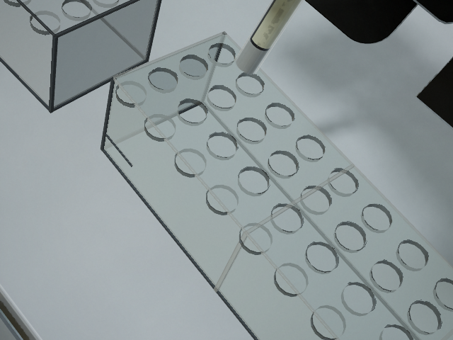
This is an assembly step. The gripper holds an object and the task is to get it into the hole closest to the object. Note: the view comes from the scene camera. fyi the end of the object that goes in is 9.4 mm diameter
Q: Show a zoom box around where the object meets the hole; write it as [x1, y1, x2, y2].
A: [160, 0, 300, 140]
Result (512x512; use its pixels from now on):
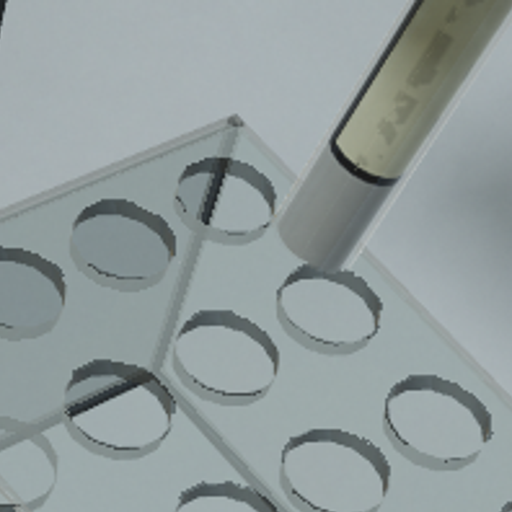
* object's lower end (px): (313, 240)
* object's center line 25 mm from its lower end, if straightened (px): (378, 57)
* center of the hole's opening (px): (227, 353)
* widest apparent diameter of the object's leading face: 91 px
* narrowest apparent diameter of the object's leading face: 51 px
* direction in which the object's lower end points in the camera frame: [-0.43, 0.60, 0.67]
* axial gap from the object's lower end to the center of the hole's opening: 19 mm
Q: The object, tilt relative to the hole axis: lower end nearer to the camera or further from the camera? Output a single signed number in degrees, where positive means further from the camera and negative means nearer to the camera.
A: -7
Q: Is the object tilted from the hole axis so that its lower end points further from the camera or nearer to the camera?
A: nearer
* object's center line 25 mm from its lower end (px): (429, 58)
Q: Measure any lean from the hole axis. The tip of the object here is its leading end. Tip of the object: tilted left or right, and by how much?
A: Left by 11°
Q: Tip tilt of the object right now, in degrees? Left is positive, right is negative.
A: +11°
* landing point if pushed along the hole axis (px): (270, 360)
